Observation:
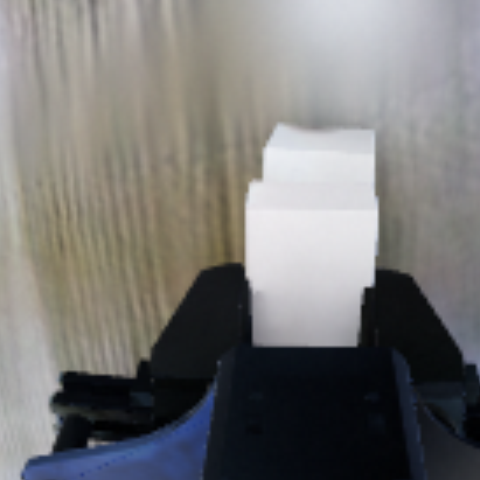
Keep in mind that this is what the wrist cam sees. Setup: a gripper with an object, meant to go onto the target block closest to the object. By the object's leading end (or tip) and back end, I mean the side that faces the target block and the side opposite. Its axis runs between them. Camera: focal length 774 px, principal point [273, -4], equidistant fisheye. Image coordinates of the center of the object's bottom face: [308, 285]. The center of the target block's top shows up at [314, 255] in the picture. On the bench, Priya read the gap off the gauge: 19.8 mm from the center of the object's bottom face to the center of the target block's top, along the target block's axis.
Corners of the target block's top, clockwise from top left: [265, 148], [376, 155], [358, 351], [256, 342]
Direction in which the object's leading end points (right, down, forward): [0.04, -0.21, 0.98]
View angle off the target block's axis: 23°
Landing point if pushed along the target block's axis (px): [313, 255]

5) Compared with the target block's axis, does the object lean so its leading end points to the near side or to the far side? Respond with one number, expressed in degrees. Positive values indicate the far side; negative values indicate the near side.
-8

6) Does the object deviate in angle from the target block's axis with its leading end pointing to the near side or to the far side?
Near side

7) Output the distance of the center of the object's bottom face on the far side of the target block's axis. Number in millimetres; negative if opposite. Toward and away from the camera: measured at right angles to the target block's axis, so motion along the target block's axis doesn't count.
+0.2

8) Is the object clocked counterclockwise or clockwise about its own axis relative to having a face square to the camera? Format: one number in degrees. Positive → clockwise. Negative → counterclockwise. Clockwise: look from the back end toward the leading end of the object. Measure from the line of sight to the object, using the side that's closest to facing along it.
+2
